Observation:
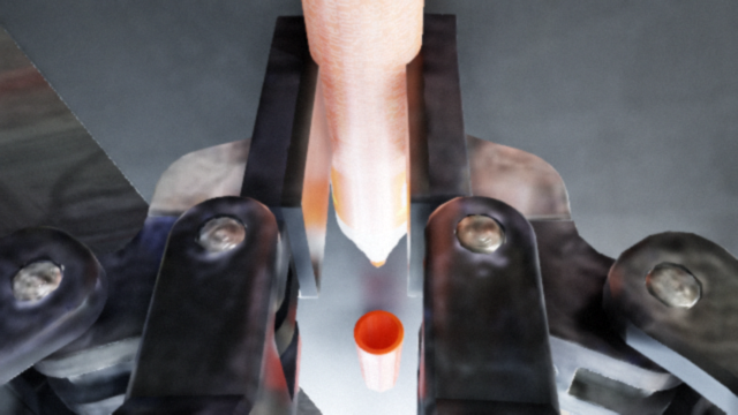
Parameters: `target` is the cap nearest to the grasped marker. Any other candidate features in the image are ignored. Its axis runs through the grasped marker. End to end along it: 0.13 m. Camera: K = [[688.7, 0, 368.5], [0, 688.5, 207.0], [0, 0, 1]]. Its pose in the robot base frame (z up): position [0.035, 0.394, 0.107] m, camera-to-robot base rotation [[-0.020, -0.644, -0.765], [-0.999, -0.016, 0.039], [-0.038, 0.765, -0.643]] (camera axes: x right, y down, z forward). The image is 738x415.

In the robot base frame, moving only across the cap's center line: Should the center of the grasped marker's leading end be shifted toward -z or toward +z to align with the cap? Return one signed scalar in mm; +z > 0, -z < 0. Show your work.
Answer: Move to the right ≈ -0.4 mm, along [0.01, -1.00, -0.06]
Move further from the camera ≈ 4.6 mm, along [0.00, 0.06, -1.00]
z: -0.4 × -0.06 + 4.6 × -1.0 = -4.6 mm
Answer: -4.6

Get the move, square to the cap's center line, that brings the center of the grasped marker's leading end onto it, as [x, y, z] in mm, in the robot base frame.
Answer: [0.0, 0.6, -4.6]

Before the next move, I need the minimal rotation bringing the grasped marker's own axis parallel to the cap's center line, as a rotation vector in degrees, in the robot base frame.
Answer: [0, 10, 0]

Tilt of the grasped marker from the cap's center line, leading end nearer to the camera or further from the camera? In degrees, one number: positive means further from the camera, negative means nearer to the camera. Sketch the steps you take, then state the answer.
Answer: If it were straight, the grasped marker would be seen about 35° from end-on
It's seen about 25° from end-on
Its tail end leans 35 - 25 = 10° nearer to the camera, so its leading end points further from the camera
Answer: 10

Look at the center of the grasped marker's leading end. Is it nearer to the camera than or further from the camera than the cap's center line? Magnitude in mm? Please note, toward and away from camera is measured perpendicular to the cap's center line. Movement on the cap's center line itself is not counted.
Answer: 4.6 mm nearer

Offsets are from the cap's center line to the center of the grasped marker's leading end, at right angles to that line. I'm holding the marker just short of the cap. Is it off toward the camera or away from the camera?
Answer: It's off toward the camera.

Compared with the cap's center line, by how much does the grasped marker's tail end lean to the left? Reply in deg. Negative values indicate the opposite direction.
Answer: 1

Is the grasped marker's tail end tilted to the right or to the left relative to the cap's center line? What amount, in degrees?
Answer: 1° left

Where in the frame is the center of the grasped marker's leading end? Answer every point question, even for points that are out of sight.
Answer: [378, 264]

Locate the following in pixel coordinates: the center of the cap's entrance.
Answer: [378, 331]

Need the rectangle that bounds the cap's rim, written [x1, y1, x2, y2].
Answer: [358, 314, 398, 349]

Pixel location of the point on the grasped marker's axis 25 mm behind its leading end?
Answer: [375, 212]

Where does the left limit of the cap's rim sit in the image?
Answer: [358, 332]

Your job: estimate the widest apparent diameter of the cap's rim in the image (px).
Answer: 40

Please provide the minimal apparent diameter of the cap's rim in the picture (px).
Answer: 35

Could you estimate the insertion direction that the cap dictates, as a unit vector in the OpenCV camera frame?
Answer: [0.03, 0.64, 0.76]

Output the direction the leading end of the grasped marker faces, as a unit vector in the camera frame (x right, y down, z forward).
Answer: [0.04, 0.50, 0.87]

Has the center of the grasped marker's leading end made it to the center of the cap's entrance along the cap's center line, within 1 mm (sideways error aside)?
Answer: no

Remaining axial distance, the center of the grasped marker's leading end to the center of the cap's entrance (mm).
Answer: 39.2 mm

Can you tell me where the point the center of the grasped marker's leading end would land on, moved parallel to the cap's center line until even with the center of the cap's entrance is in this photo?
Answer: [380, 346]
